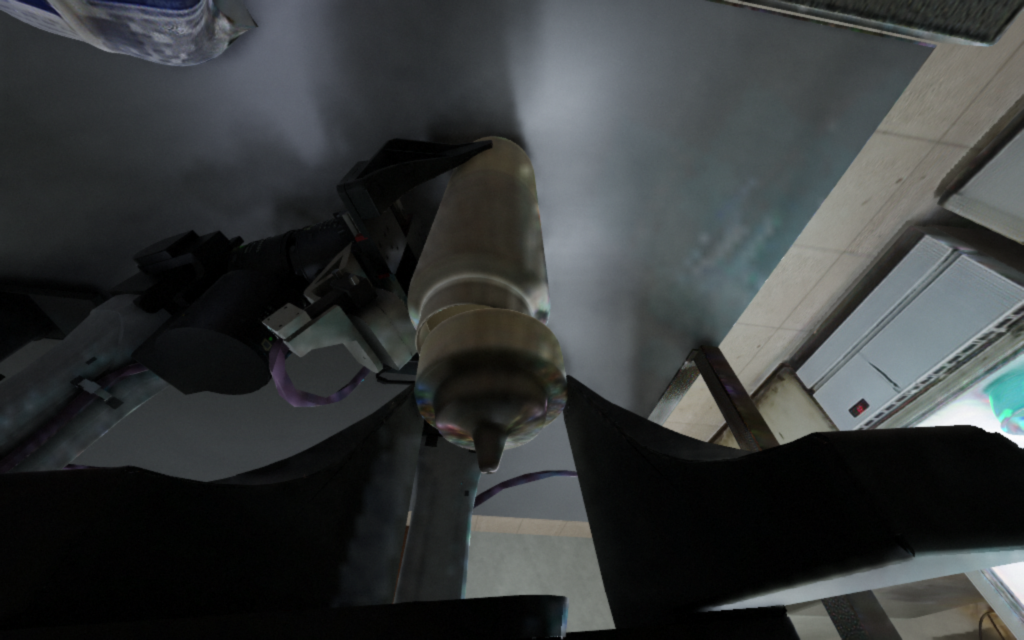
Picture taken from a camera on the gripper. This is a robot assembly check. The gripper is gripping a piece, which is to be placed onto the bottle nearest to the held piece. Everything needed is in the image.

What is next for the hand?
Swing the piece's tail end 3° to the left, pivoting on its leading end. Move the piece 8 mm to the left and 3 mm away from the viewer. Then guide it straight on.
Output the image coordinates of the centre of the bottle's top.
[474, 349]
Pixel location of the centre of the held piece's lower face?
[491, 361]
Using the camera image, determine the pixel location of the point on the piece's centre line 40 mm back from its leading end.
[492, 450]
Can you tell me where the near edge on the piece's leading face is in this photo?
[498, 307]
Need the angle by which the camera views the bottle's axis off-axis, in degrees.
46°
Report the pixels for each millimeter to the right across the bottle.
2.3
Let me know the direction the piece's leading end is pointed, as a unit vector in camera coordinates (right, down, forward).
[-0.05, -0.66, 0.75]
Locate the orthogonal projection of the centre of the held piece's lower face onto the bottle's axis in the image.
[473, 364]
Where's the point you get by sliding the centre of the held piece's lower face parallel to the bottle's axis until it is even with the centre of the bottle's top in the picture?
[492, 346]
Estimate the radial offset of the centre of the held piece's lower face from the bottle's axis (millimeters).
8 mm
